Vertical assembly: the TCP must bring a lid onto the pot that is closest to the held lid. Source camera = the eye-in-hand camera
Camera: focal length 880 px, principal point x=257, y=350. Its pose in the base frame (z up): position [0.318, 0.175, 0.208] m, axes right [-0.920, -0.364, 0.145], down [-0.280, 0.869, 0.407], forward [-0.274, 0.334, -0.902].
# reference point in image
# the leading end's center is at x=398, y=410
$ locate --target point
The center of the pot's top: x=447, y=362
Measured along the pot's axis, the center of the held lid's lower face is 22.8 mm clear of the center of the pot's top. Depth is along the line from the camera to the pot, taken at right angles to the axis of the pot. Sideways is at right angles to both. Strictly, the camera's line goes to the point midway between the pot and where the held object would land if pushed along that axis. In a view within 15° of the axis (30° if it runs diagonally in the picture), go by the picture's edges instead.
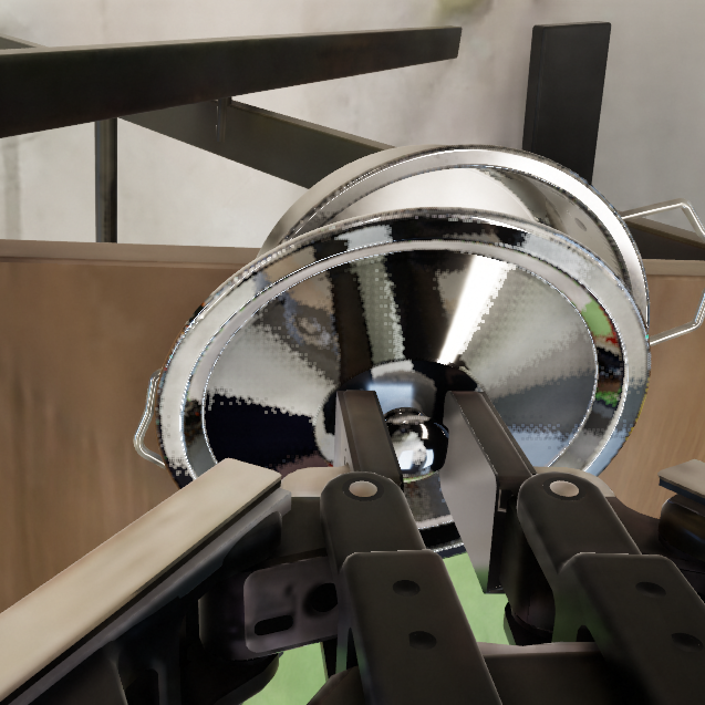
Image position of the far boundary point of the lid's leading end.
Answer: x=486, y=513
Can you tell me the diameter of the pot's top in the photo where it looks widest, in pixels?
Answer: 440 px
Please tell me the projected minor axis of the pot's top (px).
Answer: 369 px
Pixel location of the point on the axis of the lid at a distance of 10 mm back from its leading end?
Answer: x=406, y=446
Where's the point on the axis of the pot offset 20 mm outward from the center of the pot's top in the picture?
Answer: x=479, y=402
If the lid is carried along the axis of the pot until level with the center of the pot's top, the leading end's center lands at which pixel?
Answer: x=369, y=363
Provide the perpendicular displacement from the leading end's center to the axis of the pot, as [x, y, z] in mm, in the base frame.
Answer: [-17.6, -6.0, 0.0]
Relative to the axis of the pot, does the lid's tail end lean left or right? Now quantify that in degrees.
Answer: Left, 14°
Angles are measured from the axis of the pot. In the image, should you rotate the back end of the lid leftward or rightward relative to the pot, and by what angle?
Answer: Rightward, 14°
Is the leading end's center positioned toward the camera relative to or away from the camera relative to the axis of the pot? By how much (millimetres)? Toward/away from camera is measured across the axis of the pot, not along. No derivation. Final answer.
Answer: Toward, 11.5 mm
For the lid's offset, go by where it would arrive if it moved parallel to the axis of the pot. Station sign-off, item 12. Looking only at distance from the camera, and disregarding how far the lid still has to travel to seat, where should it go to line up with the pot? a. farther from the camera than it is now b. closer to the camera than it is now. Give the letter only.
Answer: a
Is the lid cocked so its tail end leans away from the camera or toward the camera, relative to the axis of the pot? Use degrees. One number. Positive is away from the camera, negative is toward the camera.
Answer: 11
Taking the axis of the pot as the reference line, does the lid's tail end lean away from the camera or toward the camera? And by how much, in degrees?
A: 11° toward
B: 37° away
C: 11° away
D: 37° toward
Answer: C
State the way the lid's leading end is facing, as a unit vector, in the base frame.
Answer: [0.02, -0.30, -0.95]
